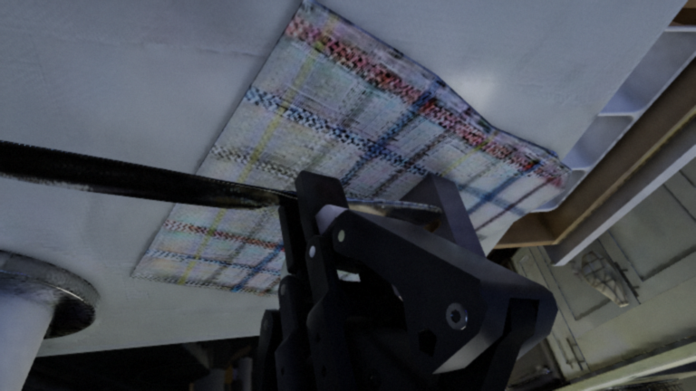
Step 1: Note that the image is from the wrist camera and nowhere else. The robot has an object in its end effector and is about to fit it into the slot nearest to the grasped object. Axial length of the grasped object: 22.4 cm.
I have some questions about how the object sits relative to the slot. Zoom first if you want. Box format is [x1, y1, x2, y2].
[340, 130, 500, 290]
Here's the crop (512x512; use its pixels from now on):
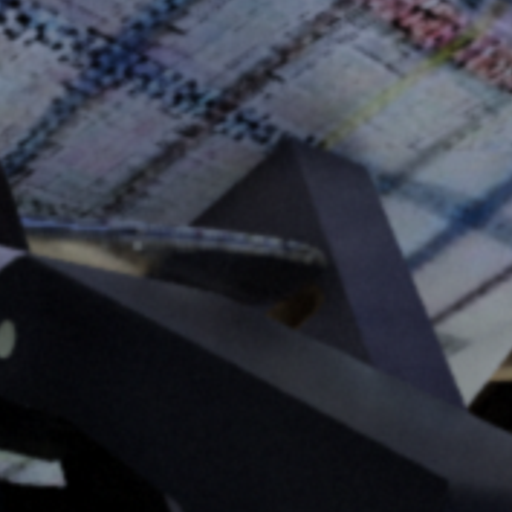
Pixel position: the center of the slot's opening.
x=279, y=322
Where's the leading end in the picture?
x=306, y=280
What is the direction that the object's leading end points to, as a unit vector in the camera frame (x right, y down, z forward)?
[0.78, 0.13, 0.62]
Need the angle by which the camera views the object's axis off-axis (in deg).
37 degrees
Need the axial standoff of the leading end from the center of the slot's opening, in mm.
2 mm
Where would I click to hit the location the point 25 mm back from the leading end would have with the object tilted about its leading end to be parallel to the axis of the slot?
x=215, y=249
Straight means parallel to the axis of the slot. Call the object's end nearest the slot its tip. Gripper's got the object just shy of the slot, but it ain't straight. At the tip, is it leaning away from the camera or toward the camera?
Away
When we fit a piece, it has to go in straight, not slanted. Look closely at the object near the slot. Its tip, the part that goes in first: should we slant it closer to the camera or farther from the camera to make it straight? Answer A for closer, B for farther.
A
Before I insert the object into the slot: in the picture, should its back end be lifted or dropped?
Lifted
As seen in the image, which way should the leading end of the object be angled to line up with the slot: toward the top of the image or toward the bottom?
bottom
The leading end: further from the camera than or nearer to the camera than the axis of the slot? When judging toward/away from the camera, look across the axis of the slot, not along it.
nearer
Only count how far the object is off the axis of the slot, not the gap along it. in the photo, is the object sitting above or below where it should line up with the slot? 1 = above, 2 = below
1
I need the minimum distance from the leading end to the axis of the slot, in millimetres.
11 mm
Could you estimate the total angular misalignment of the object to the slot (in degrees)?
11 degrees
